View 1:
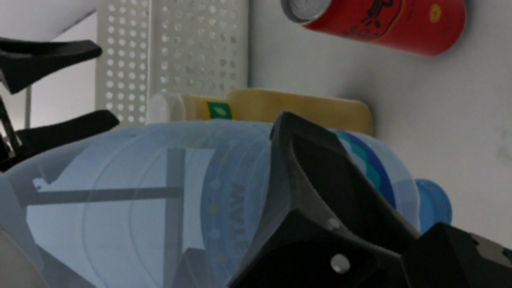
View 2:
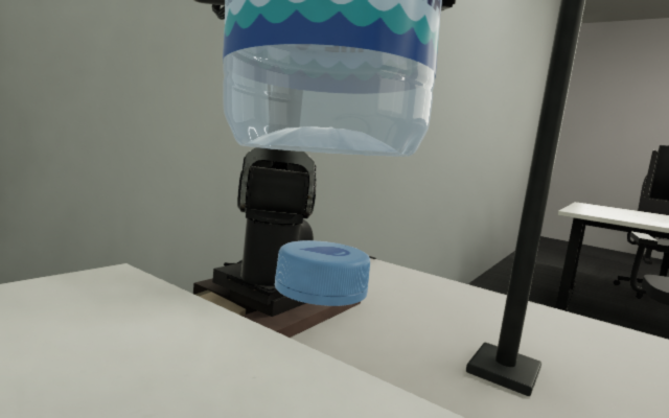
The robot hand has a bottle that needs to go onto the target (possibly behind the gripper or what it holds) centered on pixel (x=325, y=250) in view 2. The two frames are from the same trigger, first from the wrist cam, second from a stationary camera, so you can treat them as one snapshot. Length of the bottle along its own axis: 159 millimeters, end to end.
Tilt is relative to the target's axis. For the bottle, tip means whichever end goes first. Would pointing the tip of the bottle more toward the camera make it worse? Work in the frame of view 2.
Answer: Yes
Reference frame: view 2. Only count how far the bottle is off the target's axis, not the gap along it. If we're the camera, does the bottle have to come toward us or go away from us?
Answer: away from us
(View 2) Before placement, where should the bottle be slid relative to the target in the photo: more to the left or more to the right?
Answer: It should be slid more to the right.
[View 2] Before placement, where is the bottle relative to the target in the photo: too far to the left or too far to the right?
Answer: It's too far to the left.
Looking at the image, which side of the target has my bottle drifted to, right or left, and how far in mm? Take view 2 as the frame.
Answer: Left, 3.9 mm
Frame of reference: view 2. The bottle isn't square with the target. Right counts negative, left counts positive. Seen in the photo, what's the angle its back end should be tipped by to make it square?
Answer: -2.8°
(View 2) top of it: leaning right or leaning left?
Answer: left
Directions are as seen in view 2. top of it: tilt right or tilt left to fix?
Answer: right
